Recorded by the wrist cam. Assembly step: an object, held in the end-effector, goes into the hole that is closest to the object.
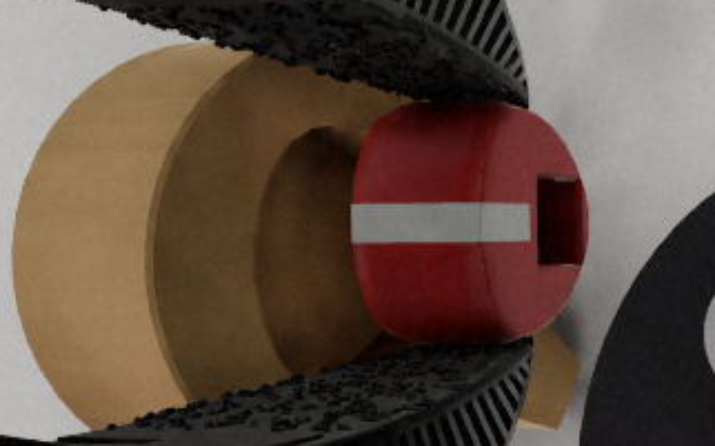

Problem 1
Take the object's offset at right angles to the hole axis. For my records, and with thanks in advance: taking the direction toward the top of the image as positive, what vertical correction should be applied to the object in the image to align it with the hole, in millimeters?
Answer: -4.9 mm

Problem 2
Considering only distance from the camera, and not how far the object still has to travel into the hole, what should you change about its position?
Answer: Move it farther from the camera

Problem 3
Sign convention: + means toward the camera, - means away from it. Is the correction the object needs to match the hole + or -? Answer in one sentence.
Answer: The correction is -.

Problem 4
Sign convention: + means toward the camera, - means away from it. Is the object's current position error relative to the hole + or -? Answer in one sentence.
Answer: The error is +.

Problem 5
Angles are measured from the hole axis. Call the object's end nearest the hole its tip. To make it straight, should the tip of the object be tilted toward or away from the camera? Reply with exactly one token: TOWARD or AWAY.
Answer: AWAY

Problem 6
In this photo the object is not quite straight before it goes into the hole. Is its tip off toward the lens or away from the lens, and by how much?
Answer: Toward the lens, 13.6°
